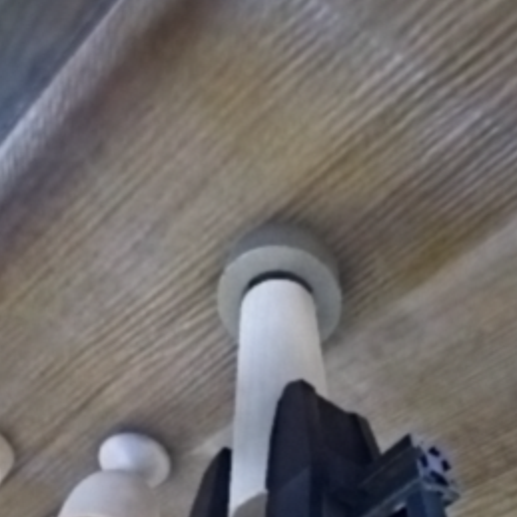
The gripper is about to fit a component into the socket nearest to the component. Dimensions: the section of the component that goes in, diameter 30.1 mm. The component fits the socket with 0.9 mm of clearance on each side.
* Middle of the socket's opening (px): (278, 305)
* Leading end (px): (277, 309)
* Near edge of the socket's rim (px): (282, 270)
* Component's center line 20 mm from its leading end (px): (279, 341)
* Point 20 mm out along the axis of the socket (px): (275, 330)
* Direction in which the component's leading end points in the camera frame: [-0.02, -0.56, 0.83]
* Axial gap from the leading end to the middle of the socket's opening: 4.1 mm
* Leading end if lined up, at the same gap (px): (277, 309)
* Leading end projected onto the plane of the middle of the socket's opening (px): (278, 305)
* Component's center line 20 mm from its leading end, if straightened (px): (274, 335)

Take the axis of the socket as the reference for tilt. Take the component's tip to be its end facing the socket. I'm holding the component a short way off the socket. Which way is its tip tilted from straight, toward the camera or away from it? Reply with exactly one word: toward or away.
toward

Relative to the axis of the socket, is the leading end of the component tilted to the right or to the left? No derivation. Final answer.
Left

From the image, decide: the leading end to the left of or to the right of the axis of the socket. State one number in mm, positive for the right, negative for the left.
0.0
